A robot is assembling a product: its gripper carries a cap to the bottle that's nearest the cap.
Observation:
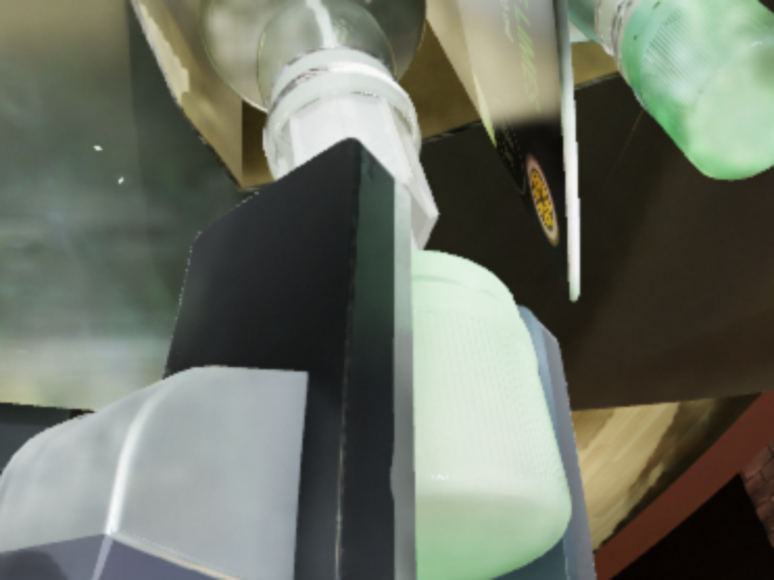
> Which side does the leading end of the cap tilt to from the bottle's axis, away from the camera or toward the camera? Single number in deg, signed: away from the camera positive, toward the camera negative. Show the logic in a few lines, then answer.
If it were straight, the cap would be seen about 53° from end-on
It's seen about 51° from end-on
Its rear end leans 53 - 51 = 2° toward the camera, so its leading end points away from the camera
So: 2
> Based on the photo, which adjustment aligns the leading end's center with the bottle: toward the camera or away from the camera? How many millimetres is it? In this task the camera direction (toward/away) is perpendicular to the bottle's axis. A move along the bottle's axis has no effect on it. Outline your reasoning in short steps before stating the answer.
Leading end at (393, 338), bottle at (363, 229)
Gap along the axis ≈ 25.9 mm
Pushed straight on, it lands at (355, 178)
Its miss has a component of 50.9 px toward the camera
Scale that way ≈ 5.8 px/mm
Offset = 50.9 / 5.8 = 8.8 mm
So: Away, 8.8 mm
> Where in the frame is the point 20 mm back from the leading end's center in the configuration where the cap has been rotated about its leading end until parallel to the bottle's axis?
(438, 521)
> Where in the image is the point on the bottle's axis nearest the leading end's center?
(400, 387)
